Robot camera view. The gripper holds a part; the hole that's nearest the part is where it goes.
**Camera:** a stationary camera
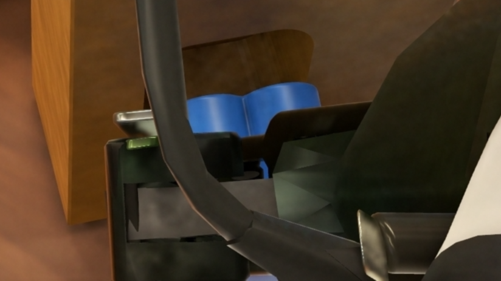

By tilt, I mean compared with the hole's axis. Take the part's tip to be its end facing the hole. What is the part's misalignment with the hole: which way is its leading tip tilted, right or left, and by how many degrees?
Right, 6 degrees
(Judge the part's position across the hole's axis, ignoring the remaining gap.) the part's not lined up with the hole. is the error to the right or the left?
to the right
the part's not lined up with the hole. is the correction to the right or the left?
to the left
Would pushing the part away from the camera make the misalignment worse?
No
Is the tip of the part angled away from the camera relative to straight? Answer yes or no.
no
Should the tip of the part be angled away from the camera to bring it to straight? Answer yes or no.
yes
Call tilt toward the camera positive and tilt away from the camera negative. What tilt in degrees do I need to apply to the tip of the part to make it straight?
-11°
